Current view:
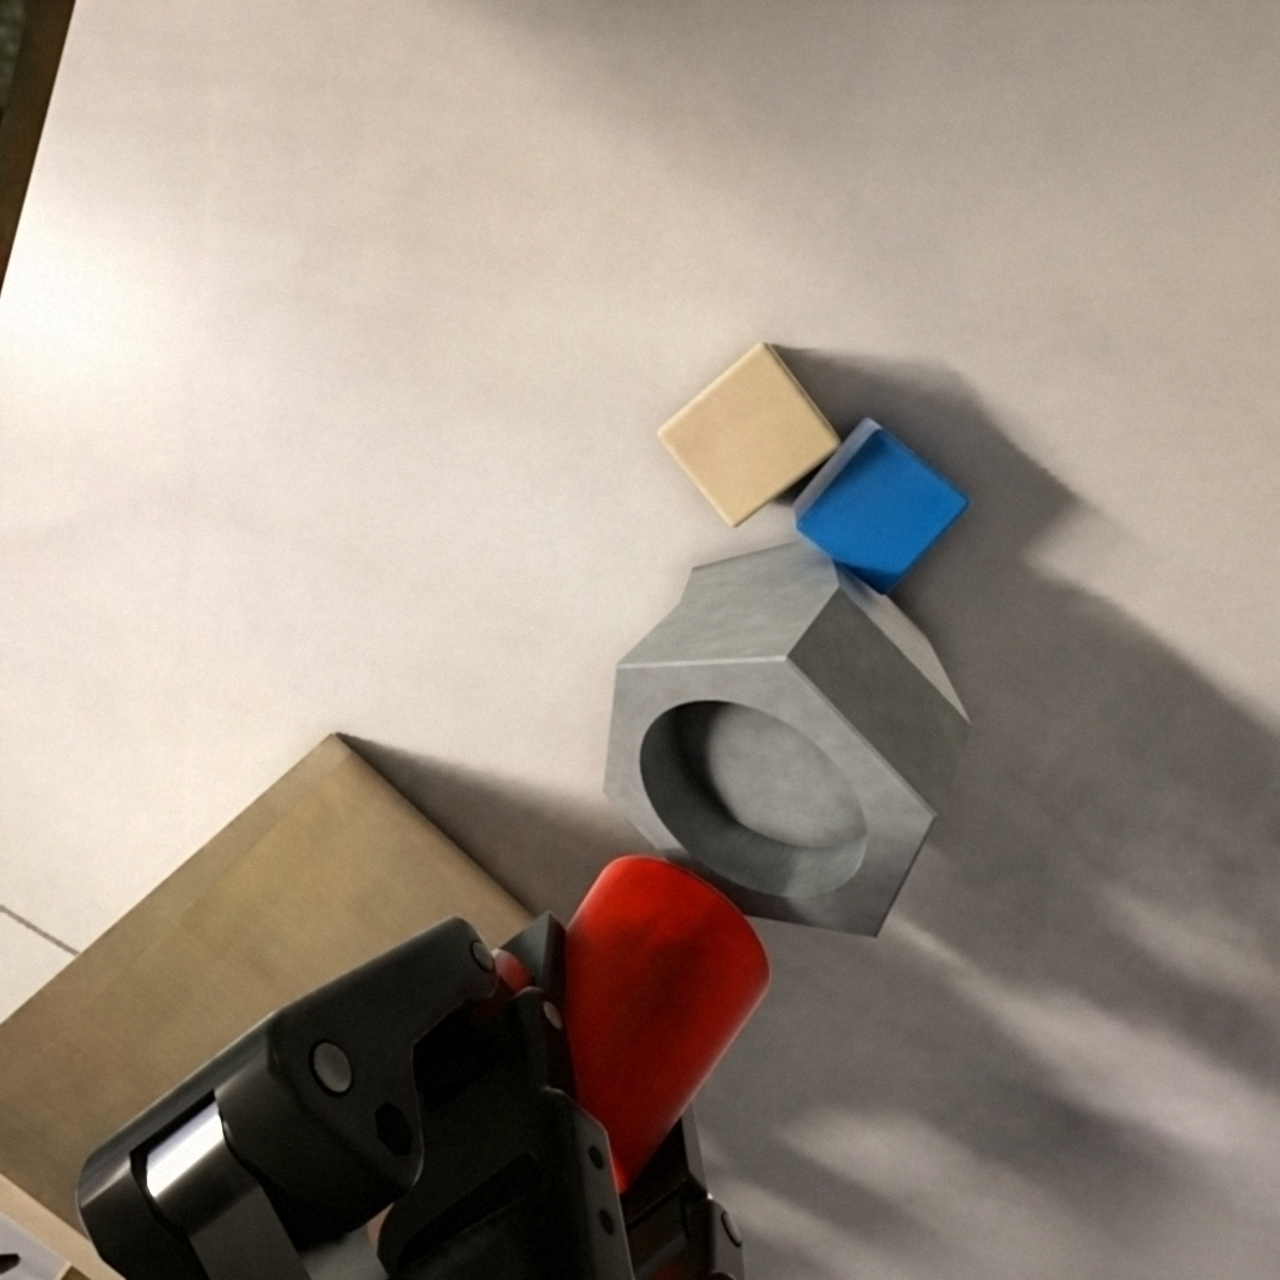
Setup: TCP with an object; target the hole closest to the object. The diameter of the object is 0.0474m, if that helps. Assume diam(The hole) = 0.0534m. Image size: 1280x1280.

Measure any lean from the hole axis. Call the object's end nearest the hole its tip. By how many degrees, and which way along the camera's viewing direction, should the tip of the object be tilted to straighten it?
3.0° away from the camera
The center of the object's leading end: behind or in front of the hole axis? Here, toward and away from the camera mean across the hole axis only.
Behind
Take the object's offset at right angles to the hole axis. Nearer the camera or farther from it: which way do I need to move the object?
Nearer the camera.
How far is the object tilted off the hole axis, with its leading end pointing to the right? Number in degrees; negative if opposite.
1.3
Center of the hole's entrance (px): [745, 803]
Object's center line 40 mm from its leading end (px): [588, 1070]
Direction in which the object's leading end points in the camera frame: [0.54, -0.51, 0.67]
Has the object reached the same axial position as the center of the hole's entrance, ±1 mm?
No
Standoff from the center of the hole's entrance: 0.0084 m
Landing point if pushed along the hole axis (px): [699, 902]
